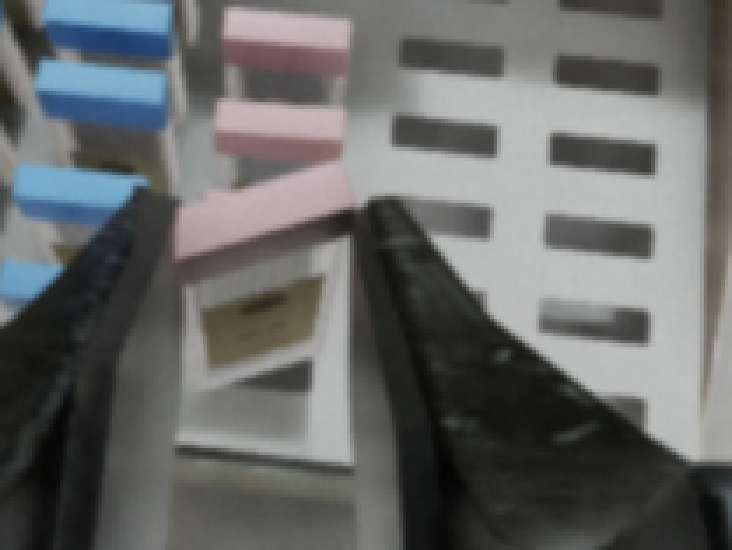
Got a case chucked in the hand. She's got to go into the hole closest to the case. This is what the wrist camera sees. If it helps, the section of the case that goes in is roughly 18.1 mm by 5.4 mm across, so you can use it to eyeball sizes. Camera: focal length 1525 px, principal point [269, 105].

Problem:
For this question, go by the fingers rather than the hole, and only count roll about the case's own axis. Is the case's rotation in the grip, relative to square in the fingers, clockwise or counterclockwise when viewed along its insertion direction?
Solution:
Counterclockwise
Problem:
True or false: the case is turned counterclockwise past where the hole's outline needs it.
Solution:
True
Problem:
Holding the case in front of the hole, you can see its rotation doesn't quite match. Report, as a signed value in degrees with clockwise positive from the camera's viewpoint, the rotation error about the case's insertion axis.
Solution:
-25 degrees
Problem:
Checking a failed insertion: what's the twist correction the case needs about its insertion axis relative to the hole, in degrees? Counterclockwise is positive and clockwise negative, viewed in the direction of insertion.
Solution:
-25°
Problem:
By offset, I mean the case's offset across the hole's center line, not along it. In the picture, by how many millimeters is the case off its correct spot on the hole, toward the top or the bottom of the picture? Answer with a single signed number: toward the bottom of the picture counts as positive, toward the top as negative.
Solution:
+3.2 mm
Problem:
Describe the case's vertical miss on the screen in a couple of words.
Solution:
Too far down
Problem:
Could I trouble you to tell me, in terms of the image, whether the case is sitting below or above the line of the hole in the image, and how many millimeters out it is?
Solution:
Below, 3.2 mm
